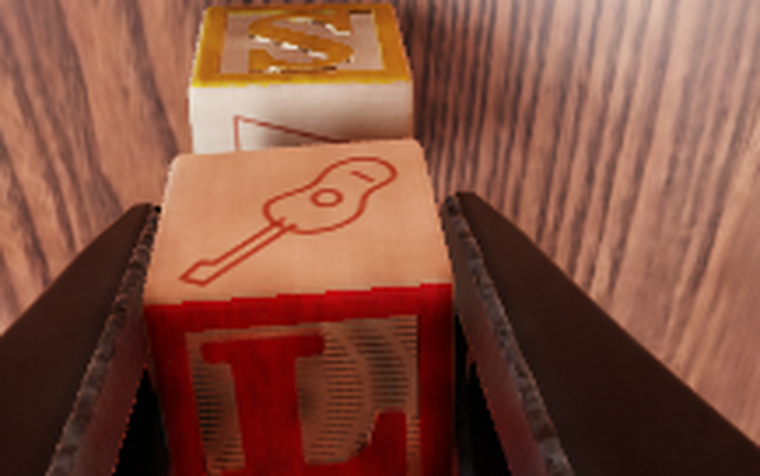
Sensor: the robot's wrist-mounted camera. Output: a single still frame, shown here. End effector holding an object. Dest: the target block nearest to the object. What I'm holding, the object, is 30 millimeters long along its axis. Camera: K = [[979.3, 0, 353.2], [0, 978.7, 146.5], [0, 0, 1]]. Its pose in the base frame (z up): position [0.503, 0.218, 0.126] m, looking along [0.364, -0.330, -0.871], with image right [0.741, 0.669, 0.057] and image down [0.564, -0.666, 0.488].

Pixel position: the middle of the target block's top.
(304, 181)
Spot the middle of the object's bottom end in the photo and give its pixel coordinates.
(304, 246)
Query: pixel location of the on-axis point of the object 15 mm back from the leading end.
(306, 320)
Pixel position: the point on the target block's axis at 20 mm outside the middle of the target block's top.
(306, 267)
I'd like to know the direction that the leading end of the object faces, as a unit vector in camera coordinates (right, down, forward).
[-0.06, -0.47, 0.88]
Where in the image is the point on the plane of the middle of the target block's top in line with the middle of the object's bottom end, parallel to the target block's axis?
(303, 190)
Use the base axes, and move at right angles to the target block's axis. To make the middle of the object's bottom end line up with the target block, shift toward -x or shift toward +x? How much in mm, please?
1 mm -x
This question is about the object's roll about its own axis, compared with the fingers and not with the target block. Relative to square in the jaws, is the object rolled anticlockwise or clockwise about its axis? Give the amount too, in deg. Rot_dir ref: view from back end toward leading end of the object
2° anticlockwise
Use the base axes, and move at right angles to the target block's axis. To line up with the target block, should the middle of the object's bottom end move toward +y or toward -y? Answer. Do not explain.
+y
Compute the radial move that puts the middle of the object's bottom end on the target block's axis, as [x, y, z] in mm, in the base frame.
[-0.9, 1.3, 0.0]
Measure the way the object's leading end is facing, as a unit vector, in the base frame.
[0.01, -0.01, -1.00]
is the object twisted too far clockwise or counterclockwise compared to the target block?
counterclockwise
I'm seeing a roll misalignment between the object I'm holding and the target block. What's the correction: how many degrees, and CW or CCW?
3° CW
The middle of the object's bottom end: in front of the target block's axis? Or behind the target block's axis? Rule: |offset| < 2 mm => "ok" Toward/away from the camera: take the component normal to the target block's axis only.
ok
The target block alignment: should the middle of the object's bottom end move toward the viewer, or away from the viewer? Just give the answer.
Toward
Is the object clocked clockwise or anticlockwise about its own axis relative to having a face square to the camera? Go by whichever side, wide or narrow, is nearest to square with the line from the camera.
Anticlockwise
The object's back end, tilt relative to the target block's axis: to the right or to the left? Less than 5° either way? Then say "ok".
ok
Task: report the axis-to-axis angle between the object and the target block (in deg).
1
